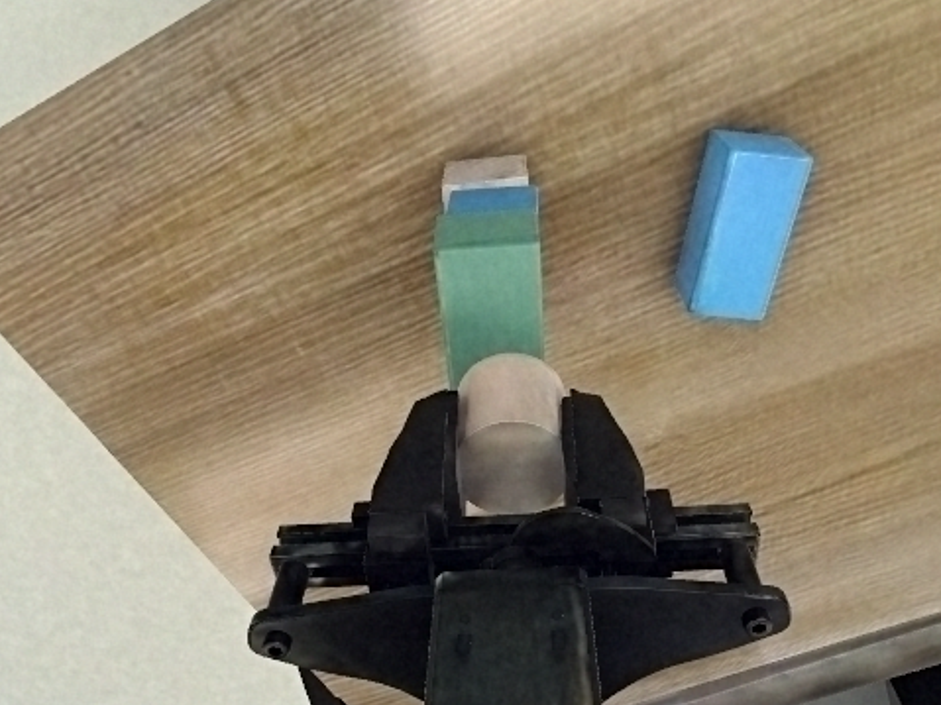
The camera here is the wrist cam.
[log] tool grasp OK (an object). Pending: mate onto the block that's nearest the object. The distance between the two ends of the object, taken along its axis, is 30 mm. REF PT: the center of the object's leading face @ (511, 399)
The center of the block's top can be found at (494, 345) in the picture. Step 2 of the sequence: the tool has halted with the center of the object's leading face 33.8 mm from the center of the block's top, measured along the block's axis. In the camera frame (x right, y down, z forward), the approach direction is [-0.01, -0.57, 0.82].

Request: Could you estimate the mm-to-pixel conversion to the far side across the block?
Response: 3.0

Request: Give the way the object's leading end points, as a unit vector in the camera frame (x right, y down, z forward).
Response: [-0.01, -0.61, 0.79]

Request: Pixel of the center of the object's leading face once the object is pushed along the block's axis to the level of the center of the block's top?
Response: (510, 340)

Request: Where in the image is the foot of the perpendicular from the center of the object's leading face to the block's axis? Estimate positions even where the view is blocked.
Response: (493, 404)

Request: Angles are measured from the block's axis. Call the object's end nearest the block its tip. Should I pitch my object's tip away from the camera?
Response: Yes.

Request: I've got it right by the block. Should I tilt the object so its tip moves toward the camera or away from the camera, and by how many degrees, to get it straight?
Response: Tip away from the camera, 2.8°

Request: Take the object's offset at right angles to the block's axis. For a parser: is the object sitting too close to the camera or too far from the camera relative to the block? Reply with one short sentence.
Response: It is too close to the camera.
